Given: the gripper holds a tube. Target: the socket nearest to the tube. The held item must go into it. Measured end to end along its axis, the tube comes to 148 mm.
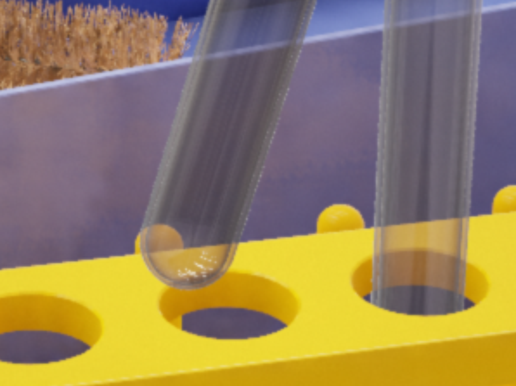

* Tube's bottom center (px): (176, 279)
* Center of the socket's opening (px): (229, 303)
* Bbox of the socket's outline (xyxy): [159, 270, 298, 338]
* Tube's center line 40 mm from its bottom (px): (242, 67)
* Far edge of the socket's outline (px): (229, 269)
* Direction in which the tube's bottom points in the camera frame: [-0.28, 0.82, 0.51]
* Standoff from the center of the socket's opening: 5.9 mm
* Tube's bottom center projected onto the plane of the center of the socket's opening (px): (175, 312)
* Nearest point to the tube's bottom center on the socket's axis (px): (230, 271)
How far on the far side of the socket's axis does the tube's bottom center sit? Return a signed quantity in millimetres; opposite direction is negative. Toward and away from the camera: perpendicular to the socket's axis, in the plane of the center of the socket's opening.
-3.3
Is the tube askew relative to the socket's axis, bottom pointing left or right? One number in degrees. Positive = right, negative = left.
-13
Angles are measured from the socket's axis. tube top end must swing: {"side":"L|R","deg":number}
{"side":"L","deg":13}
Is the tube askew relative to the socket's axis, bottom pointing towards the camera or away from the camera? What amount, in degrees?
Away, 6°
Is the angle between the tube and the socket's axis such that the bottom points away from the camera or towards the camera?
Away
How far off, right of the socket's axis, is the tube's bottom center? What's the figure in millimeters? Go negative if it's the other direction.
-8.4
